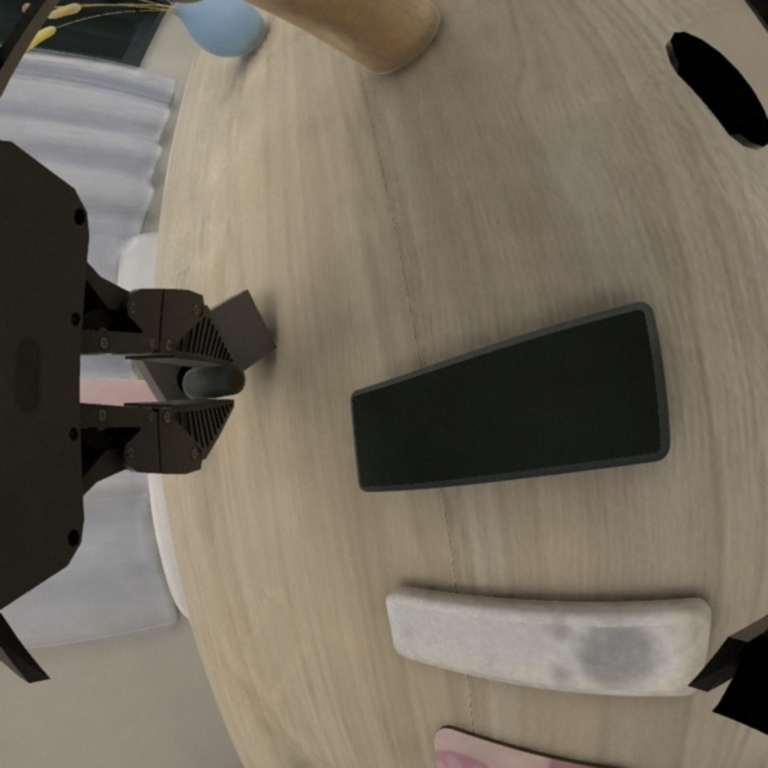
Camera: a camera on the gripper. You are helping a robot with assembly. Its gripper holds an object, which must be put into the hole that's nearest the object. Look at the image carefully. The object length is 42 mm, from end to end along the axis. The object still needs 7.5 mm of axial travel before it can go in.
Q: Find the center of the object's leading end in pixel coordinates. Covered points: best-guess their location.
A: [194, 383]
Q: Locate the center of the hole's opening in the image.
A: [191, 379]
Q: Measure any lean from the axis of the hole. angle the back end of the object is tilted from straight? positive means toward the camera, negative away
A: -13°
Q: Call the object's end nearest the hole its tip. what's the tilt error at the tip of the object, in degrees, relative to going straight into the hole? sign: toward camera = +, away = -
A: +13°
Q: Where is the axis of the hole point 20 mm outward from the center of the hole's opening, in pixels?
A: [202, 379]
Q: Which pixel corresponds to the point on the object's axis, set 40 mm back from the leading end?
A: [234, 383]
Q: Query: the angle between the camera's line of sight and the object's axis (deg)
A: 32°
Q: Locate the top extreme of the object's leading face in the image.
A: [194, 368]
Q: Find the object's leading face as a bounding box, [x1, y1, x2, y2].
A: [181, 368, 207, 399]
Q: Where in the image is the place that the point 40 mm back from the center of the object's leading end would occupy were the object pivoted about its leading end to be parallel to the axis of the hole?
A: [219, 384]
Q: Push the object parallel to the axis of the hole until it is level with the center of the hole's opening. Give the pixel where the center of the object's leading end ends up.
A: [190, 383]
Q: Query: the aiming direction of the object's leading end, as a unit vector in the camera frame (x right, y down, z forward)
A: [-0.86, 0.00, 0.51]
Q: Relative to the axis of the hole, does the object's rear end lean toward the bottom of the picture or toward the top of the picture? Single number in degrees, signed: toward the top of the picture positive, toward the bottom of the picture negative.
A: 1
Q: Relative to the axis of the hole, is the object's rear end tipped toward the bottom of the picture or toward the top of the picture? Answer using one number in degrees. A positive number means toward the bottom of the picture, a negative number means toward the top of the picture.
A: -1
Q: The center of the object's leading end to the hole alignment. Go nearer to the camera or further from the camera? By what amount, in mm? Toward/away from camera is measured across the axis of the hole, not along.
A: Further, 0.6 mm
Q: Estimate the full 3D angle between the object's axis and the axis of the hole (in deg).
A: 13°
